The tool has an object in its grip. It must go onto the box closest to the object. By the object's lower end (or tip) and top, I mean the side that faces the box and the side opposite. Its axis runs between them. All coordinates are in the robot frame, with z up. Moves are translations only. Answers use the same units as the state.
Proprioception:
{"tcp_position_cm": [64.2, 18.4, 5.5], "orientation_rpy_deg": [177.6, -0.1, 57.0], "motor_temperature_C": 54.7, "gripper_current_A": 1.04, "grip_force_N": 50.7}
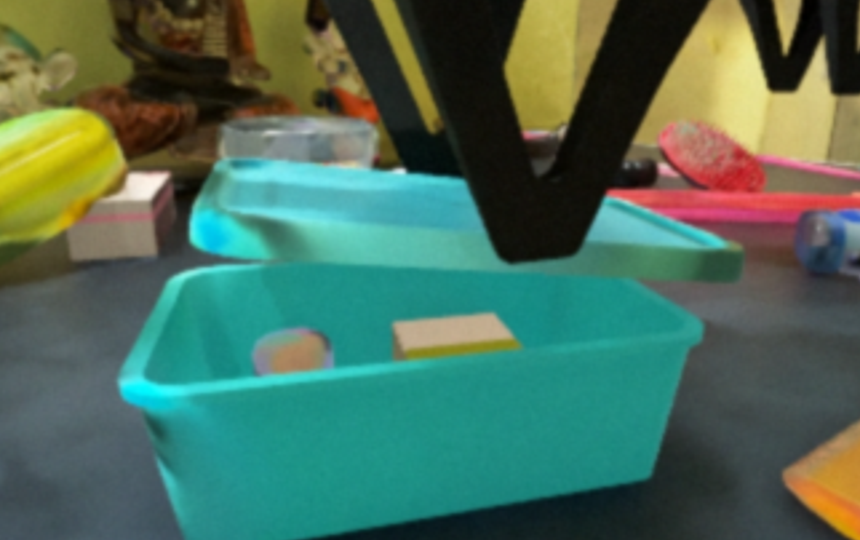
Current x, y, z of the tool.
[64.2, 18.4, 5.5]
